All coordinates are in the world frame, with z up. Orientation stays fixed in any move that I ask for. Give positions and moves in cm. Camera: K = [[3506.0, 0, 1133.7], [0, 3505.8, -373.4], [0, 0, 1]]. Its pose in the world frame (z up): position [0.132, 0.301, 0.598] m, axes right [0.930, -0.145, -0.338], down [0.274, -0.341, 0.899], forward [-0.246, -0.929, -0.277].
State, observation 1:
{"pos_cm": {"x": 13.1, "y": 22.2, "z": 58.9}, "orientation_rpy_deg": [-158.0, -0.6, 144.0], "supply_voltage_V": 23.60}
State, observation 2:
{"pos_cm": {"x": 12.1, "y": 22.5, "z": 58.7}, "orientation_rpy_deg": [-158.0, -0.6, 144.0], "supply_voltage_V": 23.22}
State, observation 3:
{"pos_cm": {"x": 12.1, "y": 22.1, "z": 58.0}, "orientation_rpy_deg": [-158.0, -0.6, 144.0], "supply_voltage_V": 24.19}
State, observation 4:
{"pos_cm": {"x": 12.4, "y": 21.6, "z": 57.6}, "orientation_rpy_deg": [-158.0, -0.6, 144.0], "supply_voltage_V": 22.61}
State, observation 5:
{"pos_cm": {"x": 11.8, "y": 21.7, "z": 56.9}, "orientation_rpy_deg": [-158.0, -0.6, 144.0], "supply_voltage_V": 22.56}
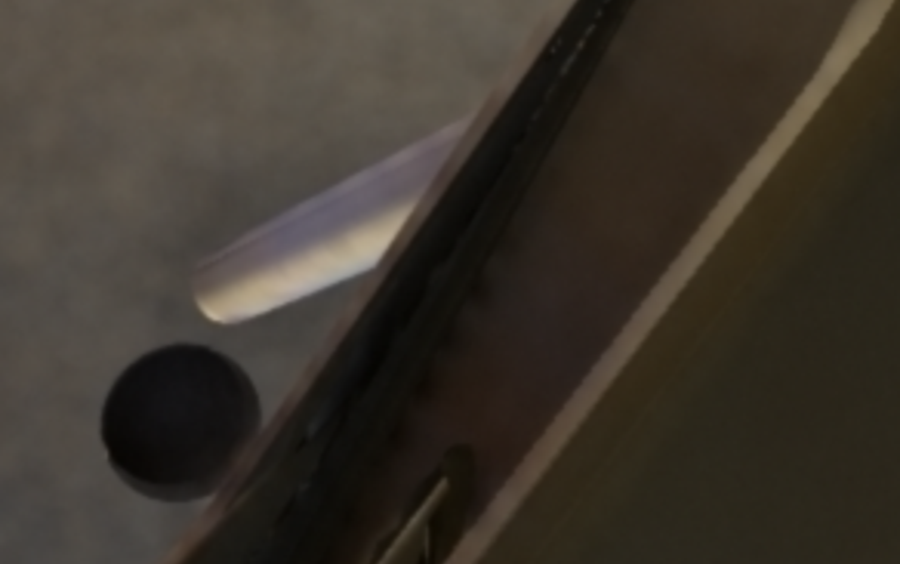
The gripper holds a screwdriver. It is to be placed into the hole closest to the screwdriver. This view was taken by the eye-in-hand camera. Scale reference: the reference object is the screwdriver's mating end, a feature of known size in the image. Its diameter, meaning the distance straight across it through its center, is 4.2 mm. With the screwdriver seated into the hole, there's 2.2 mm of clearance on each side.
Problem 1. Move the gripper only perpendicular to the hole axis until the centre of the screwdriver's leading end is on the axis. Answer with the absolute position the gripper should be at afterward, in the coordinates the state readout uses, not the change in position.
{"x": 11.9, "y": 21.7, "z": 57.7}
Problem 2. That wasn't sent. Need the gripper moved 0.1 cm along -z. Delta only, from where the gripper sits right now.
{"x": 0.0, "y": 0.0, "z": -0.1}
